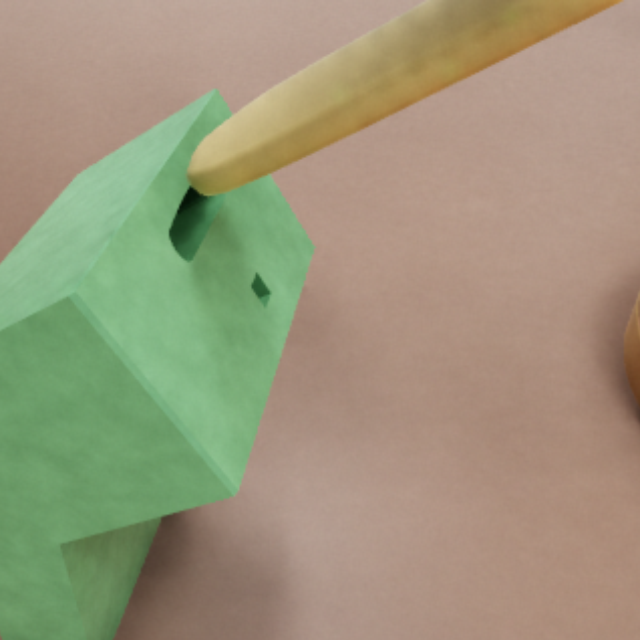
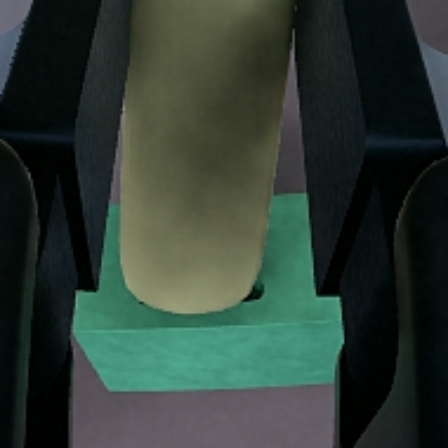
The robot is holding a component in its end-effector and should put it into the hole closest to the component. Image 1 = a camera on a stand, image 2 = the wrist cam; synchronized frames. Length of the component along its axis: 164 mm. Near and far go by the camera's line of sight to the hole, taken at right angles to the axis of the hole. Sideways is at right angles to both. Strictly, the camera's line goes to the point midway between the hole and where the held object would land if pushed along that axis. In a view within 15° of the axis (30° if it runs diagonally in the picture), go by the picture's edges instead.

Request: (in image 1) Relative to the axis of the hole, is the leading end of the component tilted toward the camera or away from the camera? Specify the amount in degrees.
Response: 11° away
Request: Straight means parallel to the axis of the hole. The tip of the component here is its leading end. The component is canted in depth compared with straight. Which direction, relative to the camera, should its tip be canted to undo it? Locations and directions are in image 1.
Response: Toward the camera
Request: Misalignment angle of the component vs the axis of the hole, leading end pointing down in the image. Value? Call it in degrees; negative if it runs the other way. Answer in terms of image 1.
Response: -2
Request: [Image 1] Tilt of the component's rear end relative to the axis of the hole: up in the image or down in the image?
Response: Down
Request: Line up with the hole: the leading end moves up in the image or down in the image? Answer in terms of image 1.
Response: Down
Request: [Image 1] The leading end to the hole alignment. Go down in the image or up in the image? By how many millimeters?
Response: 5.0 mm down
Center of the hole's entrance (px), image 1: [201, 202]
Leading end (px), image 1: [201, 159]
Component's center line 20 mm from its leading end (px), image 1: [321, 96]
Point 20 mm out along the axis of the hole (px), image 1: [328, 135]
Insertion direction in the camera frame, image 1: [-0.80, 0.28, 0.53]
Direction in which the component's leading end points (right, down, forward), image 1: [-0.73, 0.17, 0.66]
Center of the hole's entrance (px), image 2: [199, 293]
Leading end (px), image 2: [186, 308]
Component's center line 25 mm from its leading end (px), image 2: [193, 237]
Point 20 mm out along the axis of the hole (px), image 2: [184, 237]
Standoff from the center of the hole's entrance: 2.5 mm
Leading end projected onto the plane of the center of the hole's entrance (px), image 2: [188, 314]
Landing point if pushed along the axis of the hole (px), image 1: [187, 168]
